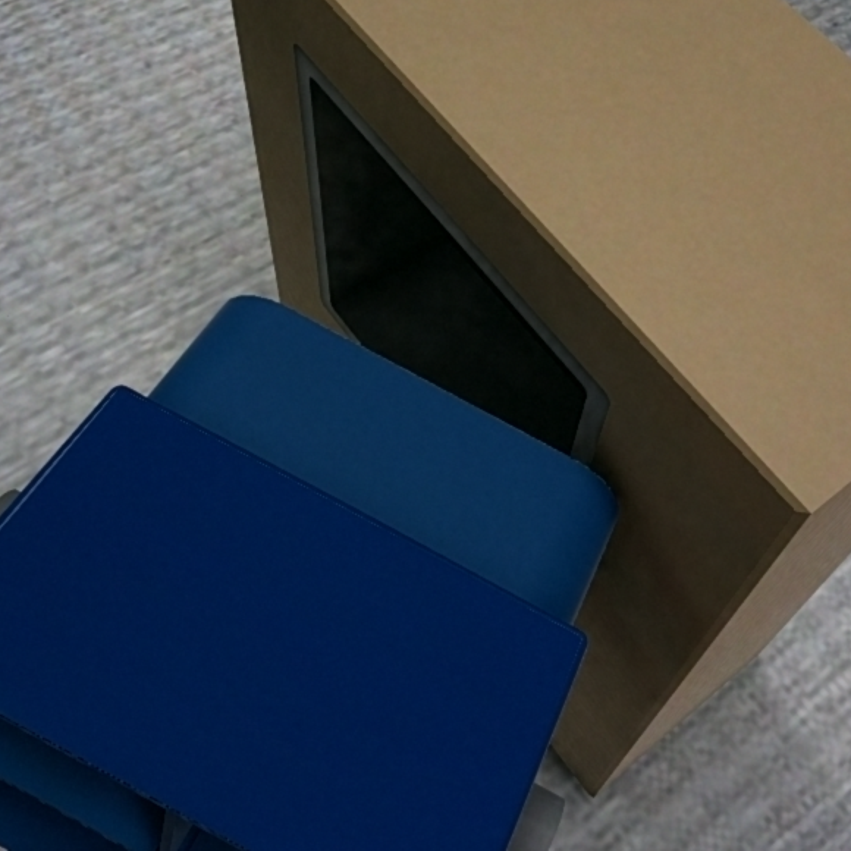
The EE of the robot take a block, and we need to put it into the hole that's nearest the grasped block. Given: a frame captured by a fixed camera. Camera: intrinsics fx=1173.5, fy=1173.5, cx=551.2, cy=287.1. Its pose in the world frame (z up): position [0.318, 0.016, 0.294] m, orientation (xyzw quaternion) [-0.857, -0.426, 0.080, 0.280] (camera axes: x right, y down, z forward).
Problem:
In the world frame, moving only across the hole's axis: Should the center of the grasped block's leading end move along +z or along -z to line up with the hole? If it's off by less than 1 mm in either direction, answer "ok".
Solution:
+z
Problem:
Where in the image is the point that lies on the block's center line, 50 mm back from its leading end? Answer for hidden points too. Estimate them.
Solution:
(195, 808)
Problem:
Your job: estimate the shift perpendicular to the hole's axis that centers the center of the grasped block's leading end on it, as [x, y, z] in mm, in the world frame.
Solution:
[-15.9, 0.0, 2.6]
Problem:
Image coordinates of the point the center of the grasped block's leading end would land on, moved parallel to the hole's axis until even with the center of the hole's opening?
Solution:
(492, 420)
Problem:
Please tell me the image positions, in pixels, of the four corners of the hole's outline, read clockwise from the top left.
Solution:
(308, 72), (588, 390), (538, 566), (330, 306)
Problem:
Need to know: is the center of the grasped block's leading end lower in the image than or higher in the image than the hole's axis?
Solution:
lower
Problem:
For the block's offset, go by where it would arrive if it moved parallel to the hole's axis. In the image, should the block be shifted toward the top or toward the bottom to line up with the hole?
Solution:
Toward the top
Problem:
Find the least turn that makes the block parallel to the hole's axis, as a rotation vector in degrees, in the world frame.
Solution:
[9, 0, -28]
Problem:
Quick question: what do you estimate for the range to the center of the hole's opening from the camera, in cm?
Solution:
18.6 cm
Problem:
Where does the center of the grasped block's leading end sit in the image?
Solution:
(389, 488)
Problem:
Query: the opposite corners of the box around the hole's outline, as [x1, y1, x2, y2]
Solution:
[308, 72, 588, 566]
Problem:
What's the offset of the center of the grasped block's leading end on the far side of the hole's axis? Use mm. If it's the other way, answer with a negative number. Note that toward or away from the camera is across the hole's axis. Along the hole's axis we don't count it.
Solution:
-3.7
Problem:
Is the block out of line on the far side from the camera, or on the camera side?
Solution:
On the camera side, 3.7 mm.
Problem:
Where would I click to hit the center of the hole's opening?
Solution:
(432, 339)
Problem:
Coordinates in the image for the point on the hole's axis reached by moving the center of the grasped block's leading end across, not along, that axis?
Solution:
(328, 403)
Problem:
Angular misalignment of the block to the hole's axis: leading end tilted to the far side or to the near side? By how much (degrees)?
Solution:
far side, 20 degrees
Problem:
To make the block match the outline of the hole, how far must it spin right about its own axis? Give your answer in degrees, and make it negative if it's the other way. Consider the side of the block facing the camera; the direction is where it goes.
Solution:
-5
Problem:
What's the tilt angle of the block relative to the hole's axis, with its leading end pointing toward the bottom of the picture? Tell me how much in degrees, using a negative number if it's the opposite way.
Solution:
-22
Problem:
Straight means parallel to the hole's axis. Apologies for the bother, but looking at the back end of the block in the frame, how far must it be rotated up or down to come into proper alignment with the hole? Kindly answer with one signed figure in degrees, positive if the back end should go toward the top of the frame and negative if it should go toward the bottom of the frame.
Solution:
+22°
